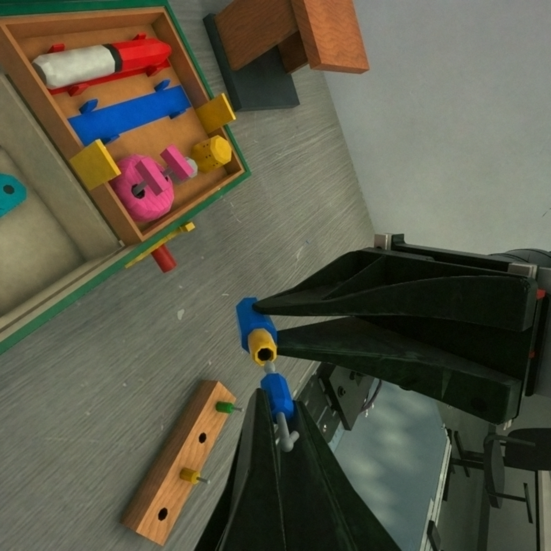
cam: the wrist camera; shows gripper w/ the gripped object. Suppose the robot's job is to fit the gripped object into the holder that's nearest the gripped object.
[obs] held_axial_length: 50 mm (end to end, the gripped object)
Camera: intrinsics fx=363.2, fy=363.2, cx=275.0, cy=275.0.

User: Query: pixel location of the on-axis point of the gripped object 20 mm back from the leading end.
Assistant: [274, 389]

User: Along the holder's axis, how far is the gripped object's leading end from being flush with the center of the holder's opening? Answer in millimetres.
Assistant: 11.4 mm

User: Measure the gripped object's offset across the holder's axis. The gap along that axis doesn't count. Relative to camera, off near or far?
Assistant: Near

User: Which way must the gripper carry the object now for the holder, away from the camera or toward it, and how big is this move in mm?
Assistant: Away from the camera, 3.0 mm.

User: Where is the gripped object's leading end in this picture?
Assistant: [267, 361]

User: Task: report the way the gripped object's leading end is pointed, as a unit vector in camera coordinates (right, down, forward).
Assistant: [-0.13, -0.24, 0.96]

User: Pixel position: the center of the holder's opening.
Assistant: [264, 355]

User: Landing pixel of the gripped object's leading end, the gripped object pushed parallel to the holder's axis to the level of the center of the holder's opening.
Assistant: [264, 349]

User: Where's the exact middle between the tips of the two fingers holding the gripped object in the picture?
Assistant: [279, 392]
